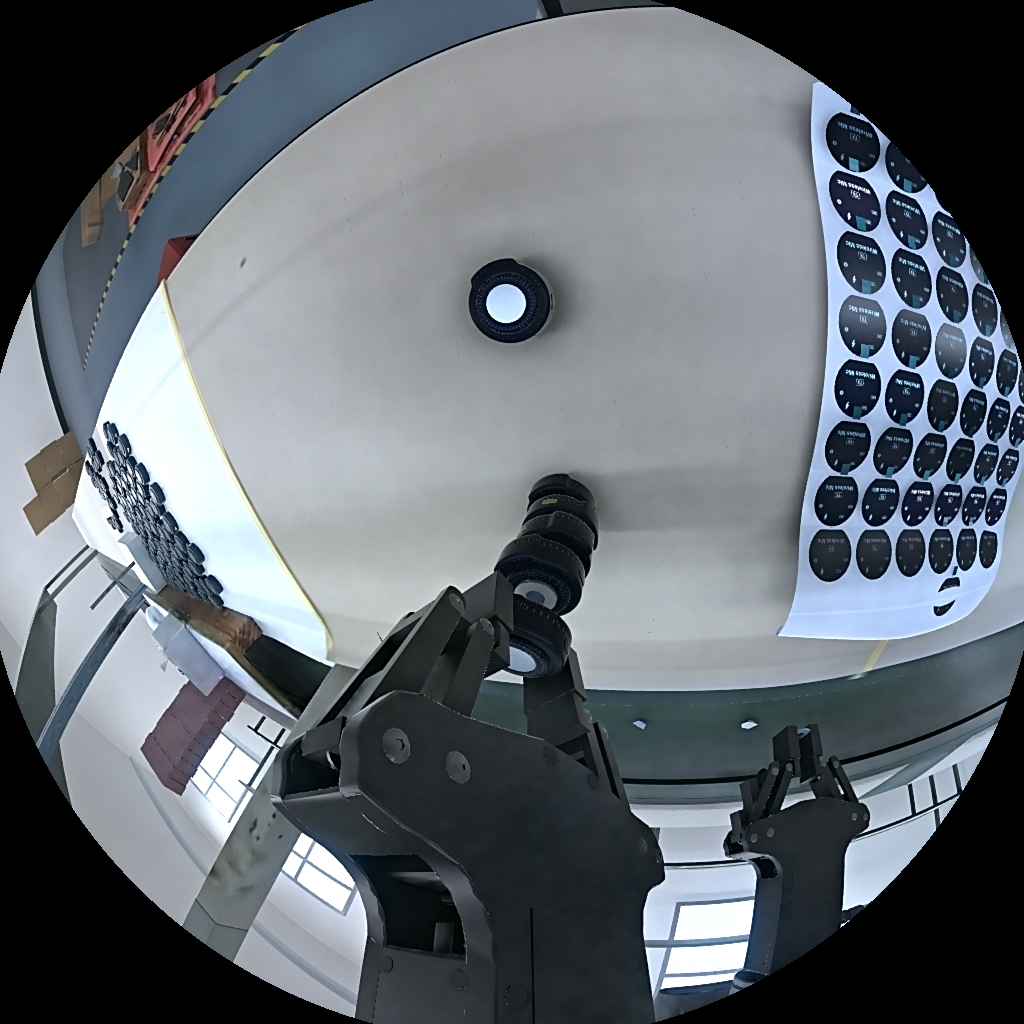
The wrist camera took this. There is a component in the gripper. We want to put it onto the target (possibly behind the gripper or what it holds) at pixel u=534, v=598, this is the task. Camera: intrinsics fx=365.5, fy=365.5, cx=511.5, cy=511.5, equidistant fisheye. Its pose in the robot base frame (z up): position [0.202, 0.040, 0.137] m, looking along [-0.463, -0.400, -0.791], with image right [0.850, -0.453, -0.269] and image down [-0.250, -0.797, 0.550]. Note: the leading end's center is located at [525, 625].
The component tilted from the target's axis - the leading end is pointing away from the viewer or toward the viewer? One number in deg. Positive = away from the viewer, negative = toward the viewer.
-3.7
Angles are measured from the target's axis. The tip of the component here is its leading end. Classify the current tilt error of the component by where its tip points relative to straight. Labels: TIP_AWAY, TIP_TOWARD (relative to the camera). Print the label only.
TIP_TOWARD
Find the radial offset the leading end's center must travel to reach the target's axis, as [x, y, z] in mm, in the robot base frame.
[1.2, 1.1, 0.0]
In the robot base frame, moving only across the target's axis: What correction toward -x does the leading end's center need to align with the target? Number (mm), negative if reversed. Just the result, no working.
-1.2
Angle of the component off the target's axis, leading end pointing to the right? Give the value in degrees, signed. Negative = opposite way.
+4.2
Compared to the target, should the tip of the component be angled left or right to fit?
Left.
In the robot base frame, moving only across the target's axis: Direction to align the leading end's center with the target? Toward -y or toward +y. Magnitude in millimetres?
+y, 1.1 mm
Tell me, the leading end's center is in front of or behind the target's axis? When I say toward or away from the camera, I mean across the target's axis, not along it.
behind
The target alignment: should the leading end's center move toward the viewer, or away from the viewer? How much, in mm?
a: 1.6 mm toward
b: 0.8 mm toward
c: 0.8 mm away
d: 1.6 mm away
a
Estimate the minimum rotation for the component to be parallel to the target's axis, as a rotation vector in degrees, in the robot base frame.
[0, 6, 0]
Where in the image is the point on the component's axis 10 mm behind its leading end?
[514, 651]
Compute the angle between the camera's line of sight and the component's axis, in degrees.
57.5 degrees
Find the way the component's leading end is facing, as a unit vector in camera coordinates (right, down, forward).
[0.35, -0.58, 0.74]
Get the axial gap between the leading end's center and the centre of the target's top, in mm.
10.7 mm
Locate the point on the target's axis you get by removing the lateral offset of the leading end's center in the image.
[527, 623]
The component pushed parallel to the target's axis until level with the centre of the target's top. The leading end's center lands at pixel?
[533, 601]
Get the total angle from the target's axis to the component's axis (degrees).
5.7 degrees
